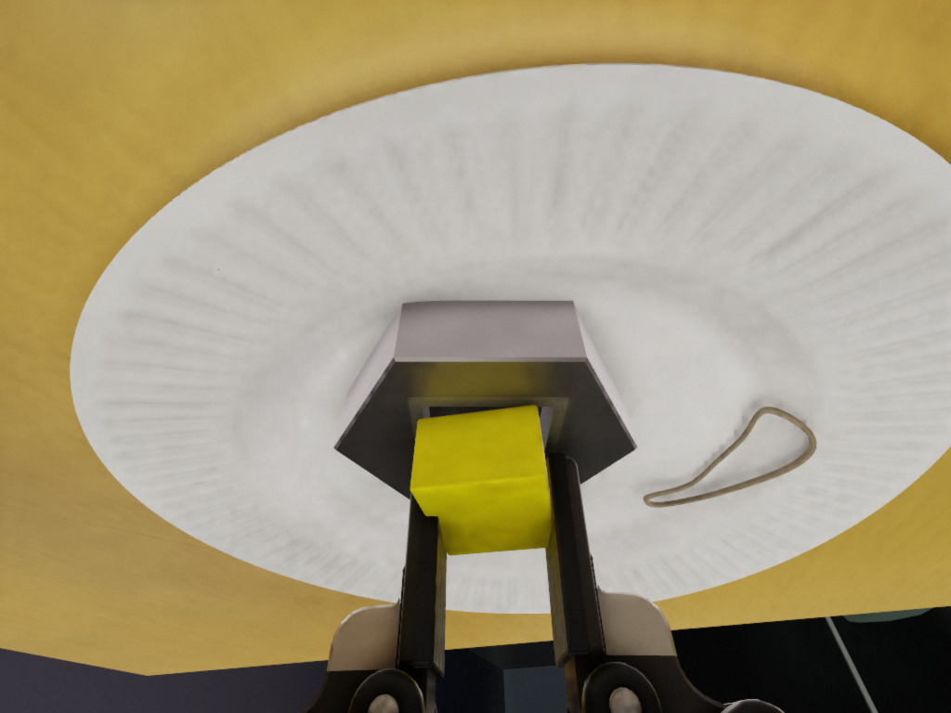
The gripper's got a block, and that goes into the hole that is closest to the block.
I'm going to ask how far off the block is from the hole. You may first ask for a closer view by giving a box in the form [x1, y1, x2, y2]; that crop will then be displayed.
[350, 340, 620, 610]
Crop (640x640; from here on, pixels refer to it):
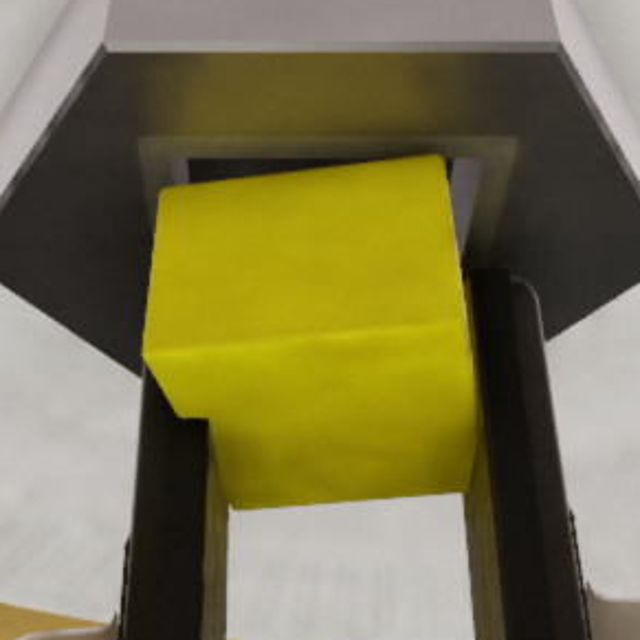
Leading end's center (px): (327, 265)
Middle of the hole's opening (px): (322, 260)
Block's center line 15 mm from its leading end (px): (331, 407)
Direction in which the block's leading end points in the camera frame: [0.00, -0.70, 0.71]
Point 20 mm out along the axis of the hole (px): (327, 453)
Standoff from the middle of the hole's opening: 0.2 cm
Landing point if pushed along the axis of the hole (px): (327, 249)
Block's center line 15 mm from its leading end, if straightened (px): (332, 409)
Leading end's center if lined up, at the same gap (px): (322, 277)
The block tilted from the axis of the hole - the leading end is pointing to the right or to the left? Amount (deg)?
0 deg
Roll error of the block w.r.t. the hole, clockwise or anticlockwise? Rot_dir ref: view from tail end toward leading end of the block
Anticlockwise
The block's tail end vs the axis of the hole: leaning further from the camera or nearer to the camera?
Nearer
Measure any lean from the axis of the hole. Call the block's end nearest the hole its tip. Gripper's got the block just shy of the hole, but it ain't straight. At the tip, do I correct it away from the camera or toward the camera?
Toward
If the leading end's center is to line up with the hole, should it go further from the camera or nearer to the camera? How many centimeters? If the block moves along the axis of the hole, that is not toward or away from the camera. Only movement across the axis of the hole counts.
Further, 0.2 cm
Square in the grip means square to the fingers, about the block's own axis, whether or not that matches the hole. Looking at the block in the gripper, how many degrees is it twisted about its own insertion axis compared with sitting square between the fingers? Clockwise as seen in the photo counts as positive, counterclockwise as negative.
-9°
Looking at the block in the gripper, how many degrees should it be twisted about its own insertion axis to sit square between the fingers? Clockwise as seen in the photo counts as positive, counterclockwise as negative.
9°
